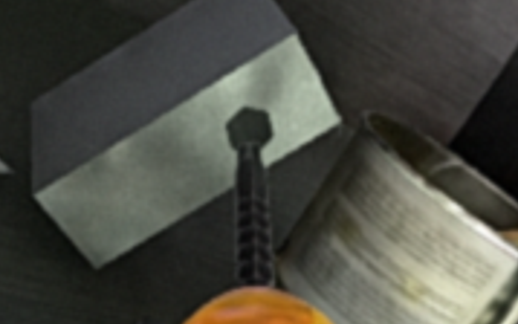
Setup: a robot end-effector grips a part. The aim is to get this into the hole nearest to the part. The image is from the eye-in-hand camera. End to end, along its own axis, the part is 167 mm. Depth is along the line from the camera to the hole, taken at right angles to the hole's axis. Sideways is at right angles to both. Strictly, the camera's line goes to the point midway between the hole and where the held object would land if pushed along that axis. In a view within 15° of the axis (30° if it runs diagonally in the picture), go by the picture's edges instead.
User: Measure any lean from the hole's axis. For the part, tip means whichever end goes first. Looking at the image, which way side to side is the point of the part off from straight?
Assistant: Right

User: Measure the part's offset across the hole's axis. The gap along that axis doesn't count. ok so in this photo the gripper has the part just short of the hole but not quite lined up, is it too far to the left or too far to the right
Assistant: too far to the left
